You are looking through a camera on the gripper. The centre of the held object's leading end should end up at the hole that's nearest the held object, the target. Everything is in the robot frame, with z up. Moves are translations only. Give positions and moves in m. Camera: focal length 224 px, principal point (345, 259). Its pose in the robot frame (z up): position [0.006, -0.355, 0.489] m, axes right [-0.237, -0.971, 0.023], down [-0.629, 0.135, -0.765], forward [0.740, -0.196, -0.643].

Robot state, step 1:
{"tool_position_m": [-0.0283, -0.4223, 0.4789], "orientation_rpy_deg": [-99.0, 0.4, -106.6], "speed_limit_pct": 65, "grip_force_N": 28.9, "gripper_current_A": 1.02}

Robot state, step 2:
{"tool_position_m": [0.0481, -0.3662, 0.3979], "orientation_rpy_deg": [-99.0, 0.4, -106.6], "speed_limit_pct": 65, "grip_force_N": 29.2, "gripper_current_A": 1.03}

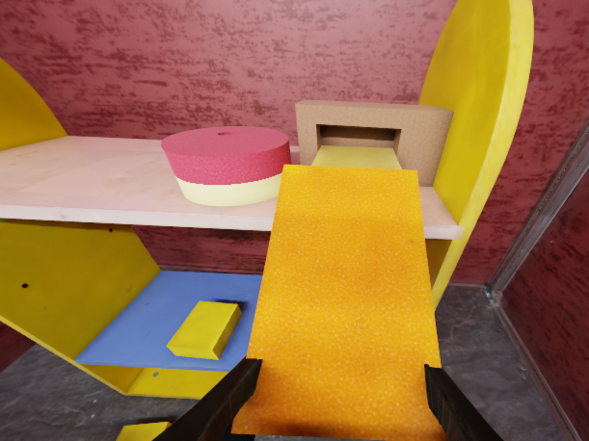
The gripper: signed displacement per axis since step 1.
[0.0764, 0.0561, -0.0810]

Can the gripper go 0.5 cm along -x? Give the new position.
[0.0431, -0.3662, 0.3979]
